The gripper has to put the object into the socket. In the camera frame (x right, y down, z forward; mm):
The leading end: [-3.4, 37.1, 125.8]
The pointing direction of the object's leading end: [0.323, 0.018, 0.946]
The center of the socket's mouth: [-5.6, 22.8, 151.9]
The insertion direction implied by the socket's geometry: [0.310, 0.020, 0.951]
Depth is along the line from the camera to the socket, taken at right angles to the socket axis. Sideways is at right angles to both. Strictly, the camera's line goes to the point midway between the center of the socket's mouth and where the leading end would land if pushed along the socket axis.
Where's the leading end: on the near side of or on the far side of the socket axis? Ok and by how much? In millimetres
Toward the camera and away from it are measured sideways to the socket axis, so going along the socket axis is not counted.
near side, 1.4 mm

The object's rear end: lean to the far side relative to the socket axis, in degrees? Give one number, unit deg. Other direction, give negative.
1

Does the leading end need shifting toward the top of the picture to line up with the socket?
yes
